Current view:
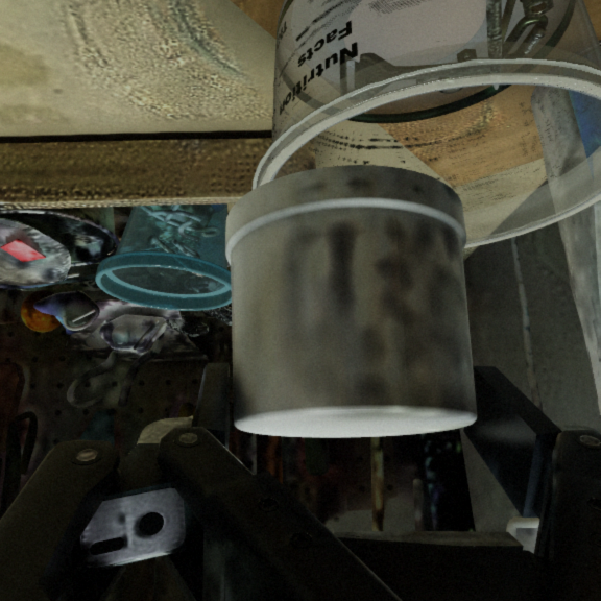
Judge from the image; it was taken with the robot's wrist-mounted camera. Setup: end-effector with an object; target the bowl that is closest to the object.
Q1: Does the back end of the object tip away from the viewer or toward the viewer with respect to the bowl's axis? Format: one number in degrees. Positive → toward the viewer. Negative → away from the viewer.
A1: 3.2

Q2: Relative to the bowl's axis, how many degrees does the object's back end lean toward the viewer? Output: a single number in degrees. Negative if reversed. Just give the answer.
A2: 3.2

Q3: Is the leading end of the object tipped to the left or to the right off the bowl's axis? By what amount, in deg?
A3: 0.7° right

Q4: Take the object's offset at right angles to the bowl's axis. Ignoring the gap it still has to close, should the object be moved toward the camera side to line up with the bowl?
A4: No

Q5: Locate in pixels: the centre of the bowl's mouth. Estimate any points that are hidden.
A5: (436, 191)

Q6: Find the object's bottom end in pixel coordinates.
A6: (341, 226)

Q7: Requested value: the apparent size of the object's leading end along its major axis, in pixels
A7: 237

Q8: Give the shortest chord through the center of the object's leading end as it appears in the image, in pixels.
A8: 102

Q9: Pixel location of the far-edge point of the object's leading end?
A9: (353, 267)

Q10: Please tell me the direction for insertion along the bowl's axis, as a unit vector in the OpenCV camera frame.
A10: [-0.03, -0.95, 0.31]

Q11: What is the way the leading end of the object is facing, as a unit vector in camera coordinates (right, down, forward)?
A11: [-0.01, -0.93, 0.36]

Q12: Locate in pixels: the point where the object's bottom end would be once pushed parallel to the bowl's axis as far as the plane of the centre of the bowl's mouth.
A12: (339, 193)
